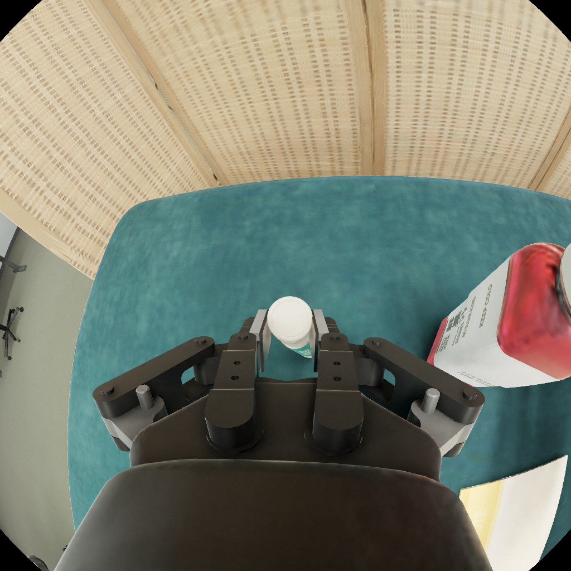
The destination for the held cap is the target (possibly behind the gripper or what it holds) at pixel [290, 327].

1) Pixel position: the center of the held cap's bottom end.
(289, 323)
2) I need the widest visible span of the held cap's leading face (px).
39
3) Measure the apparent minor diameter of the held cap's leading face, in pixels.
38
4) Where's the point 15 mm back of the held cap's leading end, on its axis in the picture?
(289, 320)
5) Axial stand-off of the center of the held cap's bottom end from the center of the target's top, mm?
4 mm
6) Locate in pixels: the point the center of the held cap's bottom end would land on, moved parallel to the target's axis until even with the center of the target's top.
(291, 325)
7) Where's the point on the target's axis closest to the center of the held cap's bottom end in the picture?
(289, 326)
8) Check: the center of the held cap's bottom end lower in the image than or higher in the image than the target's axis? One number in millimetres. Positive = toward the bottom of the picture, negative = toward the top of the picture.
-2
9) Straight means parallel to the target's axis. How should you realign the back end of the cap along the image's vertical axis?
Tilt it up
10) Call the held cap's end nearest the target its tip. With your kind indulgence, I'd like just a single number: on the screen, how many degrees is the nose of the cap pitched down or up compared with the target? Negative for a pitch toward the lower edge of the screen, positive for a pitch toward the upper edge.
+7°
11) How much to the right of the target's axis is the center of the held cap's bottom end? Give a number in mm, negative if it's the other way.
0
